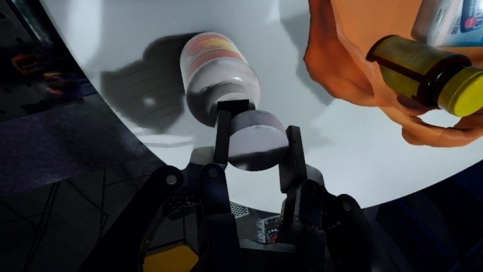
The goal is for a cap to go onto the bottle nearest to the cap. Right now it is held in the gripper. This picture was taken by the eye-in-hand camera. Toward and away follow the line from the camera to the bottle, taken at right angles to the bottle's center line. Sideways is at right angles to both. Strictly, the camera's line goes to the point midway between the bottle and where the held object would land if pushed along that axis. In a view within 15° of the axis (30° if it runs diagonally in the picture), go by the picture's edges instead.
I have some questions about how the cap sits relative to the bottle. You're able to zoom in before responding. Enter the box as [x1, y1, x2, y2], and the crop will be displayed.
[170, 30, 320, 180]
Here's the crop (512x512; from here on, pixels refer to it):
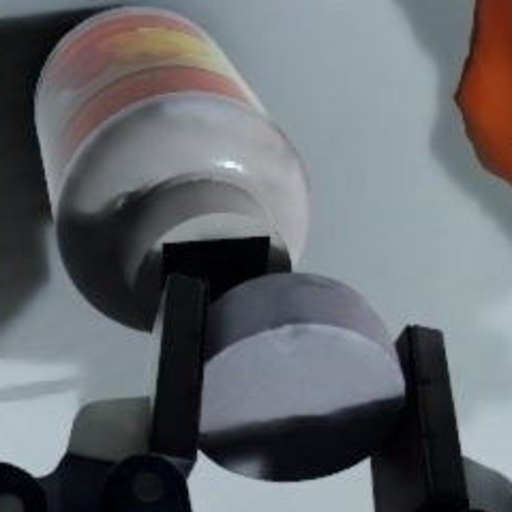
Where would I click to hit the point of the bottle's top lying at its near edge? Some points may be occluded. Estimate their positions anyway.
(182, 221)
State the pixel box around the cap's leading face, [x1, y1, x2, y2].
[192, 272, 381, 415]
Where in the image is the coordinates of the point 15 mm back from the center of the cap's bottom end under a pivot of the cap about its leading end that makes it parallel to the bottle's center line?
(312, 400)
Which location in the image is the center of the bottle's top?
(214, 286)
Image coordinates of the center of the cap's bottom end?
(286, 349)
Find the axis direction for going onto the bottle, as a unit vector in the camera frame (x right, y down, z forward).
[-0.26, -0.61, 0.75]
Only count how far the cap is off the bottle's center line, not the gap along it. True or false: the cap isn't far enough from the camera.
False
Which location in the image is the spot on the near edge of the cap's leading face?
(255, 278)
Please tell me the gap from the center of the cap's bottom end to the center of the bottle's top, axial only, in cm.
1.4 cm
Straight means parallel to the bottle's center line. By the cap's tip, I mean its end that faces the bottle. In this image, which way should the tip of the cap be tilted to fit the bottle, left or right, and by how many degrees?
Left, 12.8 degrees
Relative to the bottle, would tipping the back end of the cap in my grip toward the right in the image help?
Yes
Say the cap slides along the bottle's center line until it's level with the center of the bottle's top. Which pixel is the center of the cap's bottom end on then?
(265, 308)
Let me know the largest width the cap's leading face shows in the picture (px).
190 px
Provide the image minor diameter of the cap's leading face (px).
142 px
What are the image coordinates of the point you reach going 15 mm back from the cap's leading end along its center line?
(294, 406)
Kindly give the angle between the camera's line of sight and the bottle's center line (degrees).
35.8°
